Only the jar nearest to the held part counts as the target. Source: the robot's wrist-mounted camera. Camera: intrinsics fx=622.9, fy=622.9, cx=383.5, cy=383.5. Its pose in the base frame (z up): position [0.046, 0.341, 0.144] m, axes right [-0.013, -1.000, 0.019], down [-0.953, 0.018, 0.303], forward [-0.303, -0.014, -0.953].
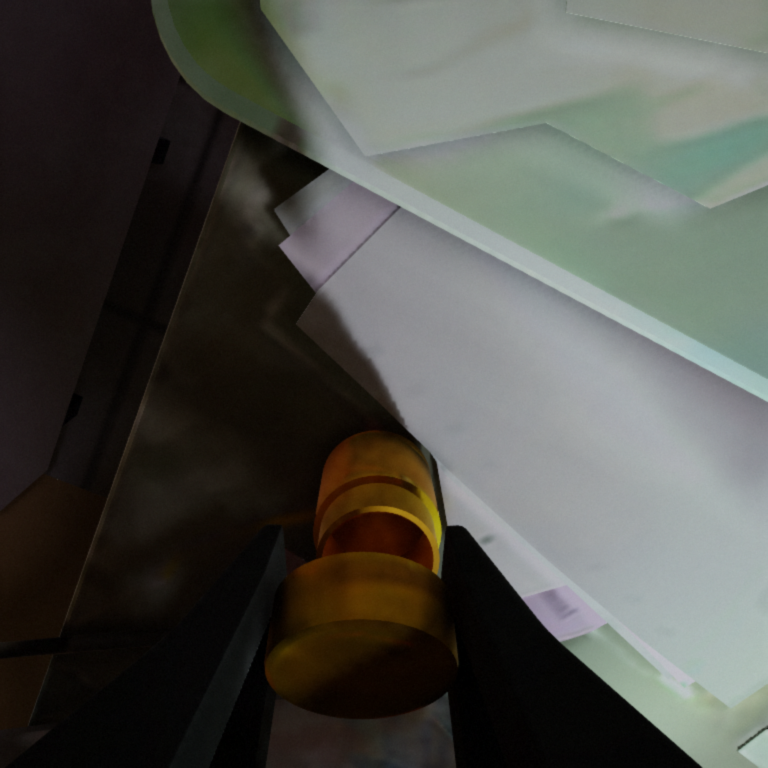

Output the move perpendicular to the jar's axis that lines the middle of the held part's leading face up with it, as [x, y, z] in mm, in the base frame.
[-6.4, -2.5, 0.0]

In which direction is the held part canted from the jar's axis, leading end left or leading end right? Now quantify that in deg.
0 deg

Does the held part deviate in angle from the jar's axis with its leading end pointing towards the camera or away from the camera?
Towards

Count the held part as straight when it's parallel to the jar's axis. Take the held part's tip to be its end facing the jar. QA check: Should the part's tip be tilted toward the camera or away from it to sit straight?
The tip should be tilted 20° away from the camera.

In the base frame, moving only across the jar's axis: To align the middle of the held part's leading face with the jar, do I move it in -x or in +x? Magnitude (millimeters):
6.4 mm -x

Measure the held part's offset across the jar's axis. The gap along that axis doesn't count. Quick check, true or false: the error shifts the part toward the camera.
True

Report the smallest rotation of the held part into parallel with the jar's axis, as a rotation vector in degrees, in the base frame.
[1, 20, 0]

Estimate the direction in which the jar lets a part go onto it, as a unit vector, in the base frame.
[0.00, 0.00, -1.00]

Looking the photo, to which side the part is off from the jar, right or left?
Left

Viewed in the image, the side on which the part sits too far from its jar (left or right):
Left
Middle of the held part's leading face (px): (362, 608)
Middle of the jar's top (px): (377, 561)
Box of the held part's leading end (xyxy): [273, 551, 451, 655]
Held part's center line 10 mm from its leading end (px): (361, 668)
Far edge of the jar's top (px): (377, 613)
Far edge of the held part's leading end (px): (363, 655)
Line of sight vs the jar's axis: 34 deg
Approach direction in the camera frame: [-0.02, -0.30, 0.95]
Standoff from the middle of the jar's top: 22.7 mm
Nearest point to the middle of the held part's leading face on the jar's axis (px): (379, 640)
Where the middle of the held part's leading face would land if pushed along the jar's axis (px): (364, 532)
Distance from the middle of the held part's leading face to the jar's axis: 6.9 mm
